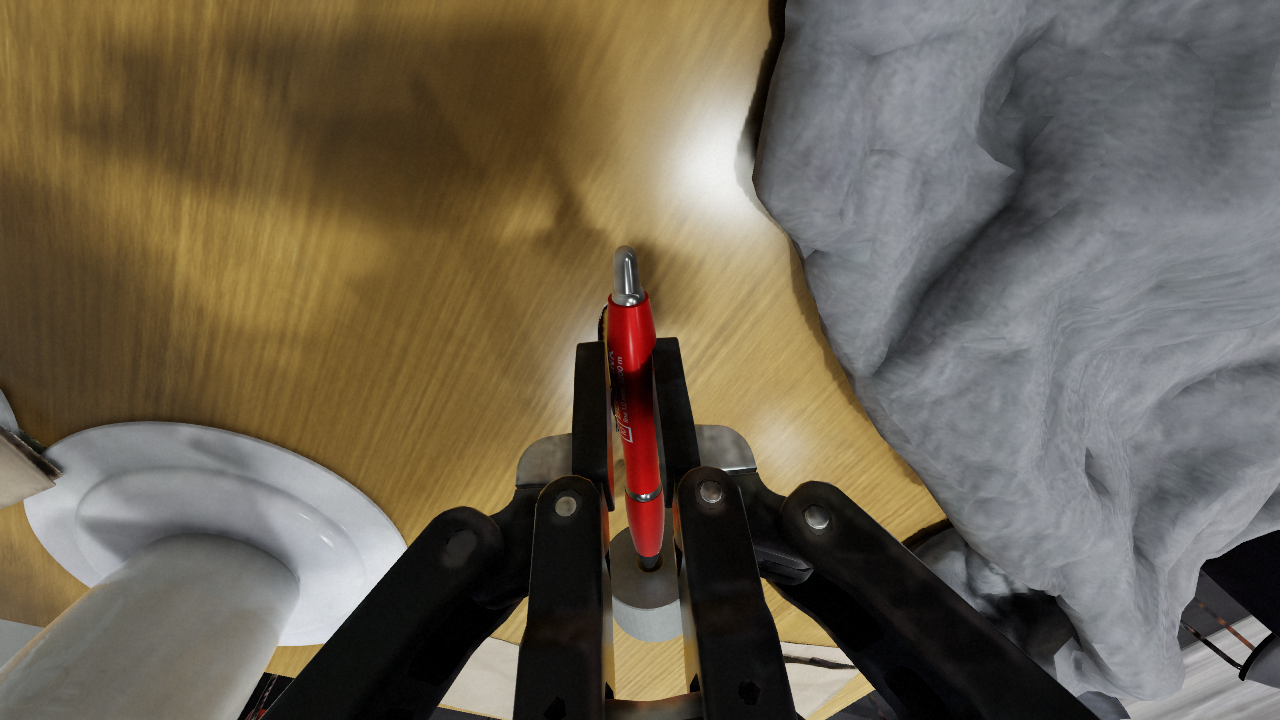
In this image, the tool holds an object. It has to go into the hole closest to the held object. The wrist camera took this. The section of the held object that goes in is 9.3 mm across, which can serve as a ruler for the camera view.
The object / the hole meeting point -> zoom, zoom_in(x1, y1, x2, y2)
zoom_in(590, 510, 720, 640)
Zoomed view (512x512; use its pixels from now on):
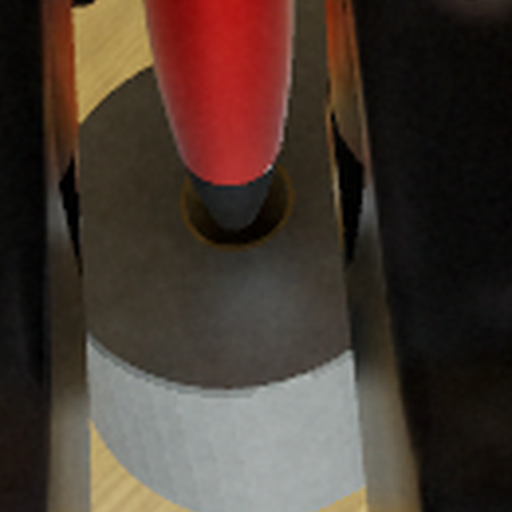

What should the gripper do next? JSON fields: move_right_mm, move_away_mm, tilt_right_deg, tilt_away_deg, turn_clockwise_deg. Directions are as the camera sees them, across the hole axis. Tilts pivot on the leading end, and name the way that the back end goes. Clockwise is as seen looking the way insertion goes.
{"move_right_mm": 0.4, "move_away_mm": 4.7, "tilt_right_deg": -3, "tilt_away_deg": 8, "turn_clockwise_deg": 0}

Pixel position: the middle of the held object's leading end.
x=235, y=211

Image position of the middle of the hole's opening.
x=236, y=198

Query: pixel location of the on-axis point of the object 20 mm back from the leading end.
x=226, y=106

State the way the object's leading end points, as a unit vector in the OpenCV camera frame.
[0.05, 0.78, 0.62]

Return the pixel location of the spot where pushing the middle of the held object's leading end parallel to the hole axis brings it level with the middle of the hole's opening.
x=240, y=239

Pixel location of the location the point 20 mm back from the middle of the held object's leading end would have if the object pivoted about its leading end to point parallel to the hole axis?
x=212, y=83
